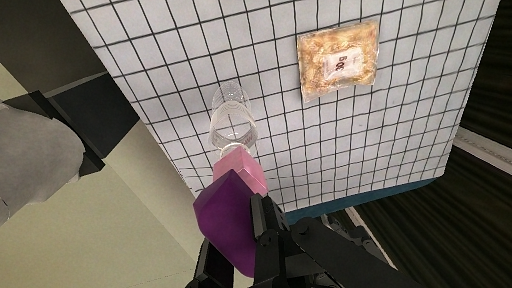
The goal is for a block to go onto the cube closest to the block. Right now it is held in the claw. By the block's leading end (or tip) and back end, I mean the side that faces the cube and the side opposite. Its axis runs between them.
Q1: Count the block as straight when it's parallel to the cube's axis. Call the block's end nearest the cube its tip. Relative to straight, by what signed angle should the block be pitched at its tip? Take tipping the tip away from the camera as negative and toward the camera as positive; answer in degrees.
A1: +18°
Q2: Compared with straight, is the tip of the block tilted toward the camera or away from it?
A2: The tip is tilted 18° away from the camera.
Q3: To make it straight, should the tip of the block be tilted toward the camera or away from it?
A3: The tip should be tilted 18° toward the camera.
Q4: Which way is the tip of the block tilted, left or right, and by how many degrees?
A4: Right, 6 degrees
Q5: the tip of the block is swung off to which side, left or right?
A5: right
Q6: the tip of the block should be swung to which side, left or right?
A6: left
